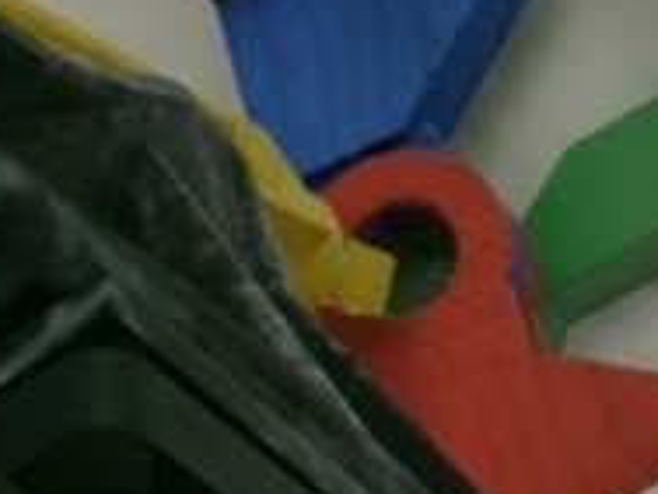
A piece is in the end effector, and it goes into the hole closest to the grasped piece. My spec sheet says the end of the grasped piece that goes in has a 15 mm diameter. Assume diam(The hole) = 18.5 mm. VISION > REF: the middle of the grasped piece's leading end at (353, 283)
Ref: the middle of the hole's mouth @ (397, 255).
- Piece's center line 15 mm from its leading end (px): (302, 261)
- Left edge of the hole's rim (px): (340, 266)
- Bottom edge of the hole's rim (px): (403, 315)
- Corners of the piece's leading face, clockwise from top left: (321, 250), (398, 267), (386, 318), (308, 299)
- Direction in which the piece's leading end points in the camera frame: [0.56, 0.38, 0.73]
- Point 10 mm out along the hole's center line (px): (373, 232)
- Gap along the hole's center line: 0.0103 m
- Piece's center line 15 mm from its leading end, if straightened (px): (311, 248)
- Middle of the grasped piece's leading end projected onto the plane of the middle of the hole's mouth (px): (379, 306)

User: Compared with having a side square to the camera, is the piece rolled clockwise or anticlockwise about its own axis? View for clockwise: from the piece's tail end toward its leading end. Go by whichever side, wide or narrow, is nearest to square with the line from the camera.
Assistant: Anticlockwise

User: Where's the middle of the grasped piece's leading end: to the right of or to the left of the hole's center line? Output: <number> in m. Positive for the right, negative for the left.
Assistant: -0.0037

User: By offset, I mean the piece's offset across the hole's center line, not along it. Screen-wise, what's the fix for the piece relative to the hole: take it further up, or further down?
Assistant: Take it further up on the screen.

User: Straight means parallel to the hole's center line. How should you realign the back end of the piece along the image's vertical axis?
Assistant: Tilt it up

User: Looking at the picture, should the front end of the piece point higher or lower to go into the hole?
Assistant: lower
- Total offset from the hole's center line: 0.0083 m
